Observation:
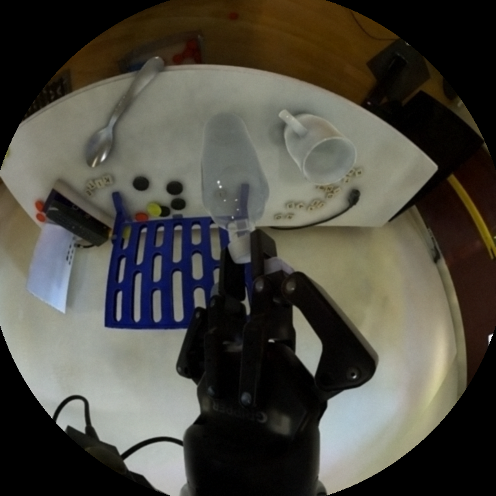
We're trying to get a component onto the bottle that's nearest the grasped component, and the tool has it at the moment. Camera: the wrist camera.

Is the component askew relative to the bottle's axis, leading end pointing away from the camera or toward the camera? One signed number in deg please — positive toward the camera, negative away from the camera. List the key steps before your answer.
If it were straight, the component would be seen about 61° from end-on
It's seen about 69° from end-on
Its back end leans 69 - 61 = 8° away from the camera, so its leading end points toward the camera
Answer: 8
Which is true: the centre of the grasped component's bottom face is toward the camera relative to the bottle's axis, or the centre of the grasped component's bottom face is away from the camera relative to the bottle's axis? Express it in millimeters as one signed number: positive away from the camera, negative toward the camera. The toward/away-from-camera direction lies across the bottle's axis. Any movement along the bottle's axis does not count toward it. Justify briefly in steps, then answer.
Leading end at [245, 242], bottle at [242, 236]
Gap along the axis ≈ 5.2 mm
Pushed straight on, it lands at [244, 236]
Its miss has a component of 0.2 px toward the camera
Scale that way ≈ 0.66 px/mm
Offset = 0.2 / 0.66 = 0.3 mm
Answer: -0.3
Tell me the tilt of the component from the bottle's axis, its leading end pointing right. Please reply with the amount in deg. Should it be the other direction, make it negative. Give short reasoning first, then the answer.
Leading end at [245, 242]
10 mm back along its center line: [249, 254]
If it were straight, that would be at [247, 253]
The difference has a component of 1.4 px right
At about 1.34 px/mm, that's 1.4 / 1.34 = 1.0 mm
Its back end leans asin(1.0 / 10) = 6° that way, so its leading end points left
Answer: -6
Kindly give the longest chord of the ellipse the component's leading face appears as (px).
36 px
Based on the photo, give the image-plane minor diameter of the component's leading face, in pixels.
13 px
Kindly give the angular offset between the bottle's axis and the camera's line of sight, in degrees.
59°
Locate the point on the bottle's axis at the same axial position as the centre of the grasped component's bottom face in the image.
[243, 242]
